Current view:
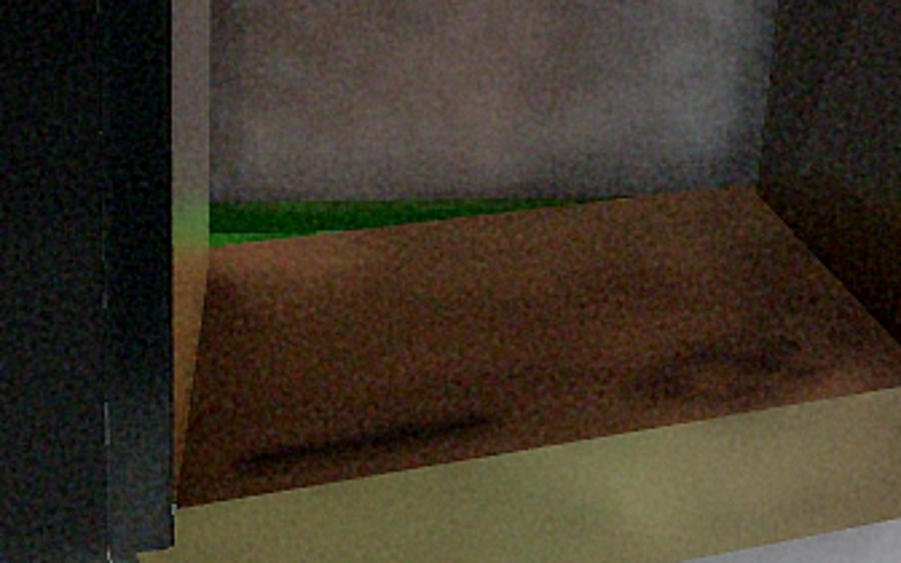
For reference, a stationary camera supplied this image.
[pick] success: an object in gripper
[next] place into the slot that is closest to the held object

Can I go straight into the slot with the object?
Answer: Not yet. Twist the object 7° clockwise, as seen from its back end. Move the object 1 mm left and 1 mm away from the camera. Then guide it straight in.
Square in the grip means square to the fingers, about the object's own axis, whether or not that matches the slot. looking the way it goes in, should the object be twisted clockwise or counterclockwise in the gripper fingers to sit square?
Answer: clockwise
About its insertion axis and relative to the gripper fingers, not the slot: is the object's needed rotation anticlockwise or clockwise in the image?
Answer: clockwise
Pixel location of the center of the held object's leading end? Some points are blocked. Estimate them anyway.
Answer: x=500, y=265
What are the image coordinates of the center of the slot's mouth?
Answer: x=470, y=265
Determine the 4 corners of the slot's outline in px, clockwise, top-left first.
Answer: x=165, y=214, x=739, y=204, x=729, y=310, x=167, y=335
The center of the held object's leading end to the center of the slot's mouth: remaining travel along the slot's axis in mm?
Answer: 4 mm
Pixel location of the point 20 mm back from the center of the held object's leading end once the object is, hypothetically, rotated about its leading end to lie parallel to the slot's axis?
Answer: x=577, y=458
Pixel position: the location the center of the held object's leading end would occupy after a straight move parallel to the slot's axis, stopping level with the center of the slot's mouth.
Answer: x=489, y=239
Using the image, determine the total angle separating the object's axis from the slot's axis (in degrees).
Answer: 1°
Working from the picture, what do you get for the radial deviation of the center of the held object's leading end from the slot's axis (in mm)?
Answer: 2 mm
